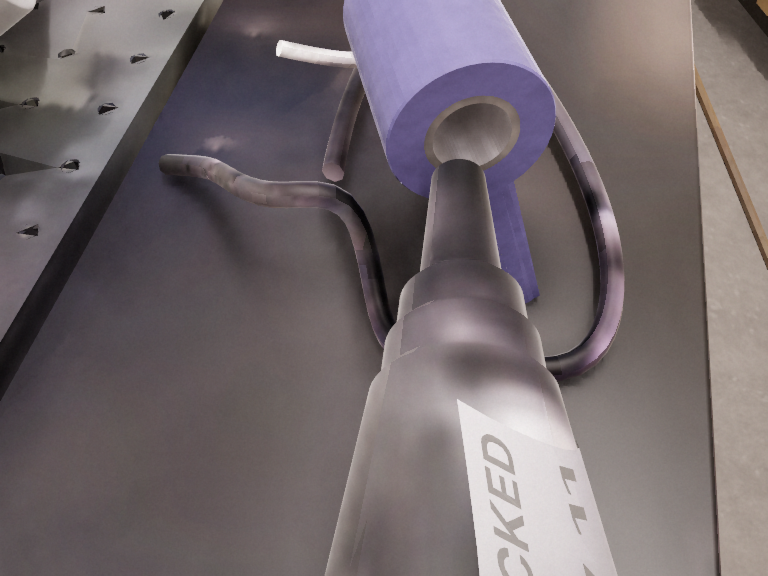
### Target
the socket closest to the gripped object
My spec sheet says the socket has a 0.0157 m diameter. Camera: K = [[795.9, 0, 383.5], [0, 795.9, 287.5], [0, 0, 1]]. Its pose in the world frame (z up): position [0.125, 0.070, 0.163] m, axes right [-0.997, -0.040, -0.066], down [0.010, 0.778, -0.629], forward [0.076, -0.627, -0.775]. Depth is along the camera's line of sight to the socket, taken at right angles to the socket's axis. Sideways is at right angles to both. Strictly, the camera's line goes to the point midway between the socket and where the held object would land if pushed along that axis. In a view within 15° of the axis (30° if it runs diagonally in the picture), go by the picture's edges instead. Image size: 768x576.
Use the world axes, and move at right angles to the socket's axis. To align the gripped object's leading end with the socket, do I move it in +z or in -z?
+z
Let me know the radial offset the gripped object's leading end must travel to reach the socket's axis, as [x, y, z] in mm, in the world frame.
[-5.0, -1.3, 1.7]
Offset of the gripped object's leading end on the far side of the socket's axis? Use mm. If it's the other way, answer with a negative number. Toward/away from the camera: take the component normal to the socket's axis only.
0.1
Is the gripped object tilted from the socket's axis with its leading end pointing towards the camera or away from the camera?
away
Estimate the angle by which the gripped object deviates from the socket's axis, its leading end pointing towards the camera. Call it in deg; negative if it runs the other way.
-5.5
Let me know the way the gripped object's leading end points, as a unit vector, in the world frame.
[0.00, -1.00, -0.02]
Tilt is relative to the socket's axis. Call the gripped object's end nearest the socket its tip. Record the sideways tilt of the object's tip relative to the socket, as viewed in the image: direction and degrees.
Right, 13.4°
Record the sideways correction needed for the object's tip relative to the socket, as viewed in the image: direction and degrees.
Left, 13.4°
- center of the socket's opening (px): [472, 137]
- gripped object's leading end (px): [458, 179]
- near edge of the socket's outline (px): [460, 107]
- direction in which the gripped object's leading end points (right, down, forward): [0.04, -0.77, 0.64]
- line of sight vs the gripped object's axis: 42.2 deg
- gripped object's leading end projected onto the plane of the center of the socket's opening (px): [446, 149]
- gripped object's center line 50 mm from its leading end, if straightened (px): [549, 406]
